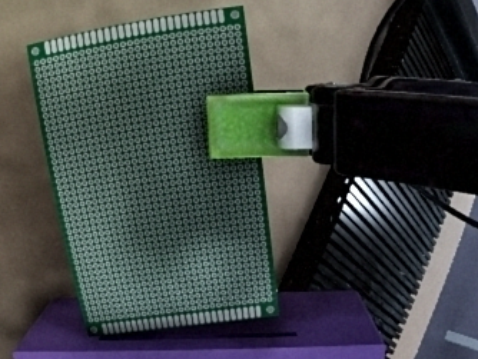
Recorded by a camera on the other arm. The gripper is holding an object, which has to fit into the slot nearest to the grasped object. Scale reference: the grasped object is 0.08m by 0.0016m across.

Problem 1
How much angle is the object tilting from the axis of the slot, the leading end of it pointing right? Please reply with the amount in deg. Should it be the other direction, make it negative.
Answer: 5.7
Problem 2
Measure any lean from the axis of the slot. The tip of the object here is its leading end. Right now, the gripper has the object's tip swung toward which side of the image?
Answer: Right
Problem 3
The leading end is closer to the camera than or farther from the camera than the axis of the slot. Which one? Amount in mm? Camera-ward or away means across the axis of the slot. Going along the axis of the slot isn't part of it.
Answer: 1.9 mm farther
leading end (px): [181, 325]
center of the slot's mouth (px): [196, 336]
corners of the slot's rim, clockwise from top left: [100, 336], [296, 332], [297, 336], [98, 340]
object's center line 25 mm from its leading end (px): [170, 269]
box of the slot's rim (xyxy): [98, 332, 297, 340]
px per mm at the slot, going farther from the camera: 1.1
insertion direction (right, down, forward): [0.02, 0.92, 0.40]
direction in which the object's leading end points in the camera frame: [0.12, 0.91, 0.40]
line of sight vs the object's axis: 64.6°
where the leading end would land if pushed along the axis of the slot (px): [182, 335]
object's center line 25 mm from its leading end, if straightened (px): [177, 268]
